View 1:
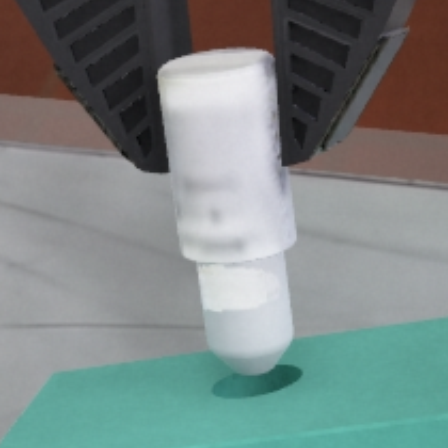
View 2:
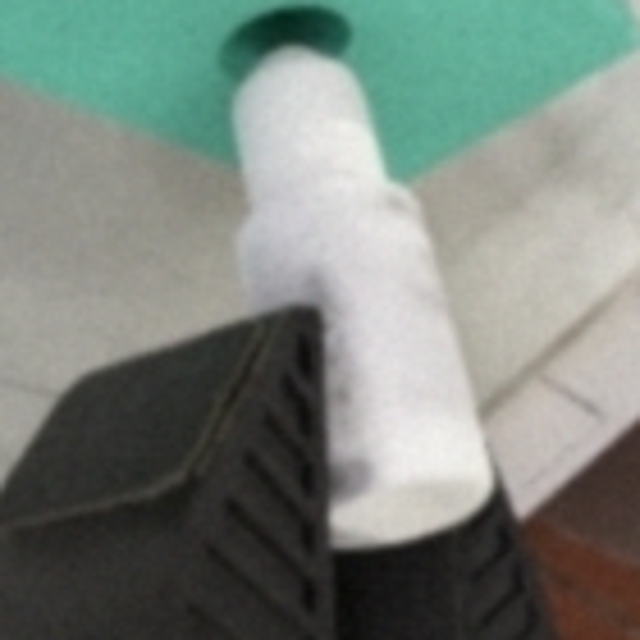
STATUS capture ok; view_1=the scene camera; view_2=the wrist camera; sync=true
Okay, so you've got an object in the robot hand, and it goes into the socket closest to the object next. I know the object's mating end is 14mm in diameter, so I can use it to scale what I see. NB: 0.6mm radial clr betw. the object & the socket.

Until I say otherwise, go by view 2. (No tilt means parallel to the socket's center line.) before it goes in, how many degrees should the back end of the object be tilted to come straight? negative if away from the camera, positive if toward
-6°
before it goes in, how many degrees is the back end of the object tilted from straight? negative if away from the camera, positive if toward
+6°
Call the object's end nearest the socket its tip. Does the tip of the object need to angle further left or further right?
Further left
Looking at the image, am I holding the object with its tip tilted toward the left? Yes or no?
No
